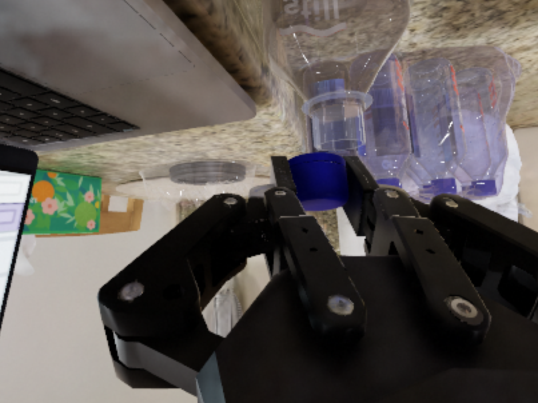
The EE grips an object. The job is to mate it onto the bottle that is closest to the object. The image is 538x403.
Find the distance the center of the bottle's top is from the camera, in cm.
16.3 cm

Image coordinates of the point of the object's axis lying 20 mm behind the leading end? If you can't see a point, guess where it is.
[317, 204]

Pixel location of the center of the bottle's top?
[339, 145]

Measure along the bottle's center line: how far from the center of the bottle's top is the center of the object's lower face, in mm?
6.8 mm

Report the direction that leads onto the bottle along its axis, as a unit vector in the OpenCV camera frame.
[-0.04, -0.98, 0.18]

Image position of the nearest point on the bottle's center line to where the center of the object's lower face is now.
[341, 159]

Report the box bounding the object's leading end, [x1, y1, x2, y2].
[284, 152, 345, 174]

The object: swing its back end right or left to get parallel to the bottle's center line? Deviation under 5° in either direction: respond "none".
none

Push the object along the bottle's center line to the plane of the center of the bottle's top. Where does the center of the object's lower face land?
[313, 150]

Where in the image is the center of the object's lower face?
[314, 164]

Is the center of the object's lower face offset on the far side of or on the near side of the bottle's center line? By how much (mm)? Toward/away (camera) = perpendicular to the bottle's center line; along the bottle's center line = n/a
Unclear from this view: somewhere between 0.0 mm and 12.0 mm to the far side. A closer look or another angle would help.

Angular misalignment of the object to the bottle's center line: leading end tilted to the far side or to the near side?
Far side
